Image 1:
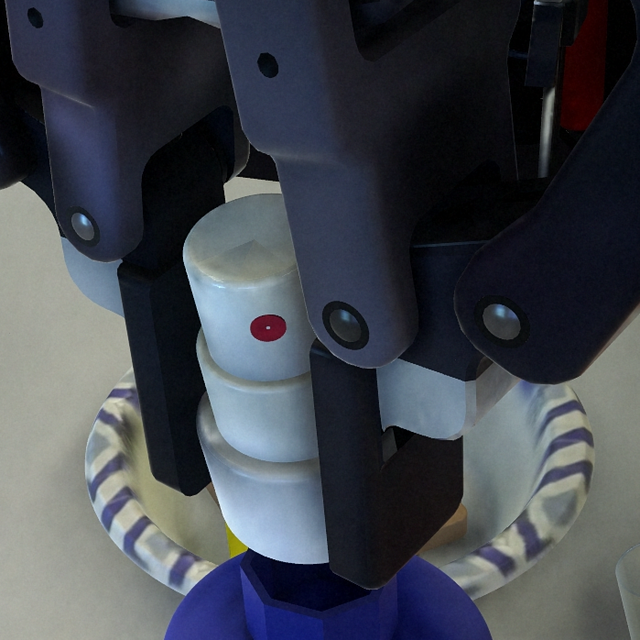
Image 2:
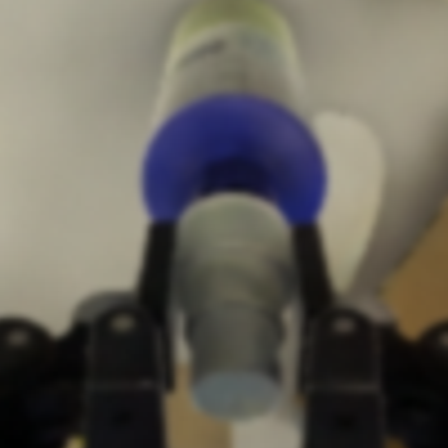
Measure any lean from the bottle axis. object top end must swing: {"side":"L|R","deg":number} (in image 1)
{"side":"R","deg":6}
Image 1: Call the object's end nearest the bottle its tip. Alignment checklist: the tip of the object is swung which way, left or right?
right
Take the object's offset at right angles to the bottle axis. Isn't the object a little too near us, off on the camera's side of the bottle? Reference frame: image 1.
No
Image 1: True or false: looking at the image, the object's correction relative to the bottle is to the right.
False
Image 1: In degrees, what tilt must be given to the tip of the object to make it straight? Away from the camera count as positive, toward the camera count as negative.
-7°
